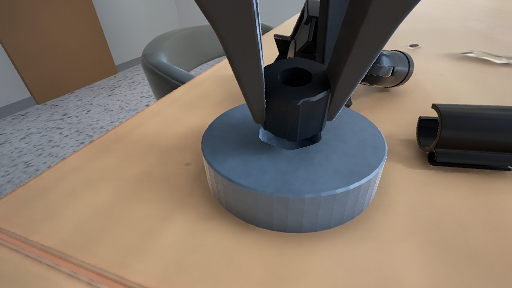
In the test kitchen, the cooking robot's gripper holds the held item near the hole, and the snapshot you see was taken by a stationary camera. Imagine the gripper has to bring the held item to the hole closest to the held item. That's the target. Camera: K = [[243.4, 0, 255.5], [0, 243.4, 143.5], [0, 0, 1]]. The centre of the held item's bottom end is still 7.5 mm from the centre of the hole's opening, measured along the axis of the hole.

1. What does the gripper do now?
Tilt the held item's upper end 16° away from the viewer, pivoting on its leading end. Move the held item 0.7 mm to the left and 4.6 mm away from the viewer. Then guide it straight in.
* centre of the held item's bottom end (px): [292, 118]
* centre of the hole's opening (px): [290, 131]
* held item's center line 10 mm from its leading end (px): [294, 93]
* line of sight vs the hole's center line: 59°
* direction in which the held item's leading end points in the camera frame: [0.07, 0.65, 0.76]
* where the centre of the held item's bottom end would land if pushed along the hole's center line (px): [291, 138]
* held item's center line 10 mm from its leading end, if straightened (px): [293, 89]
